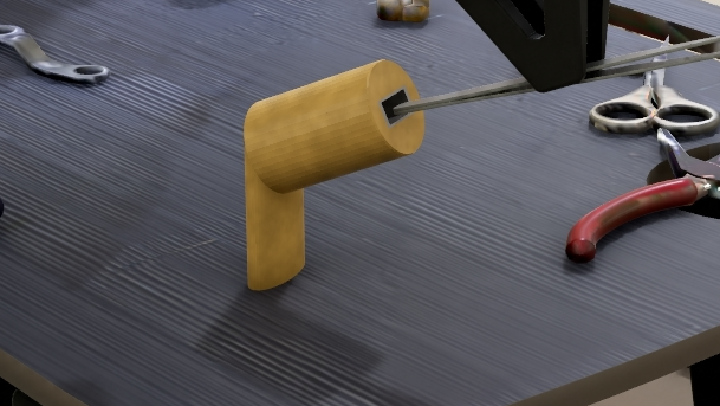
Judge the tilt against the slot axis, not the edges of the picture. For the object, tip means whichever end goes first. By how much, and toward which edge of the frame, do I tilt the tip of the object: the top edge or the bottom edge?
6° toward the bottom edge
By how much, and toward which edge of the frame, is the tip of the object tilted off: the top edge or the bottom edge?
6° toward the top edge
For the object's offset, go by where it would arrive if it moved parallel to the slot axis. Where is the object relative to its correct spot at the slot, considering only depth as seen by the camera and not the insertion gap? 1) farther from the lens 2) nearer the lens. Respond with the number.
2
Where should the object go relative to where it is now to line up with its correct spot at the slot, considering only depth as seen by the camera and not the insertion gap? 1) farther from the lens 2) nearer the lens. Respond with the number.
1
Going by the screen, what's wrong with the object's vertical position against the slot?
It's low
